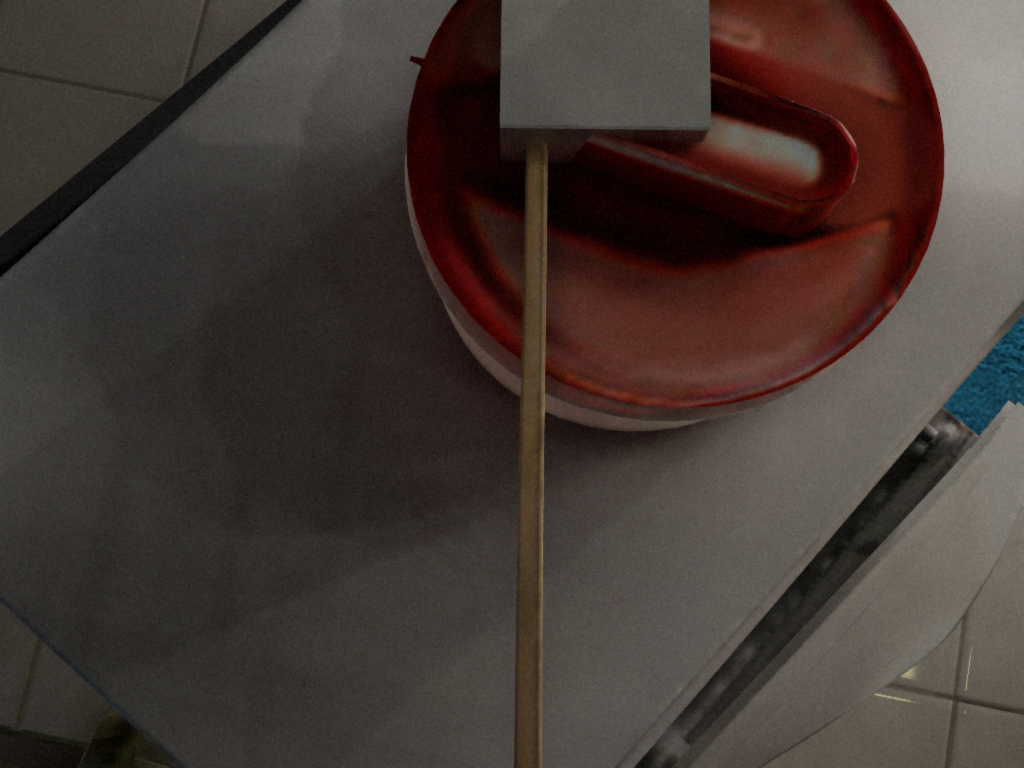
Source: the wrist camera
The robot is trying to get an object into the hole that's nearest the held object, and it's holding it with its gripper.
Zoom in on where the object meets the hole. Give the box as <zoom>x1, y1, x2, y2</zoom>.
<zoom>390, 80, 610, 300</zoom>
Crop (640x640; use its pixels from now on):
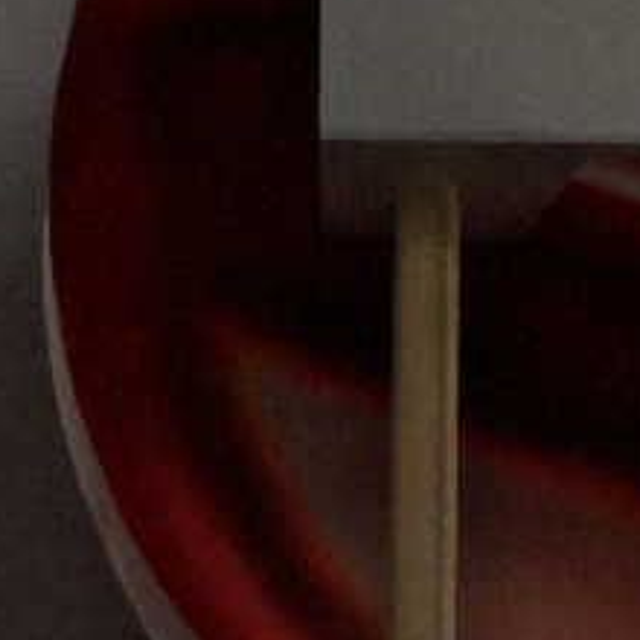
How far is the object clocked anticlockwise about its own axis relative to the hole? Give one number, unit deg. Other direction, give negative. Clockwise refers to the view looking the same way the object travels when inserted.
7
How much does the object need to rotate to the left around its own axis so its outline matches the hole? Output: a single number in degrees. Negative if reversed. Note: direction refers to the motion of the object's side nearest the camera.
-7
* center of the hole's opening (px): (421, 215)
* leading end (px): (426, 197)
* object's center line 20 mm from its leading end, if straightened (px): (424, 461)
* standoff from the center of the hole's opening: 1.2 mm
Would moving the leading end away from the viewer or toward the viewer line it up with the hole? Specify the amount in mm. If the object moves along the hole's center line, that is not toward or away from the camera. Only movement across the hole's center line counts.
6.3 mm away
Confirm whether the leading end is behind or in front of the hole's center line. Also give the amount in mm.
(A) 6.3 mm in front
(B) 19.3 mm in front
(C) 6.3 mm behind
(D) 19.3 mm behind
A
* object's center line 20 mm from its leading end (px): (424, 448)
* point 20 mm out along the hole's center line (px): (419, 471)
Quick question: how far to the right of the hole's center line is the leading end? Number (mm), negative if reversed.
0.4
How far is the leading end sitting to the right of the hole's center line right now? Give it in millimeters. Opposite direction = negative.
0.4
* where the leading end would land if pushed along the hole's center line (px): (427, 181)
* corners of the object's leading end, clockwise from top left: (394, 186), (454, 183), (458, 207), (399, 210)
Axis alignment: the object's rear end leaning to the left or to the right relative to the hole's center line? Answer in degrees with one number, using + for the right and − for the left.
0
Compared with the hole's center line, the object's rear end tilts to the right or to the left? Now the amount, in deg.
0°
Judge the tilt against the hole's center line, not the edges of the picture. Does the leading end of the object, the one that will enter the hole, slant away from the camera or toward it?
away
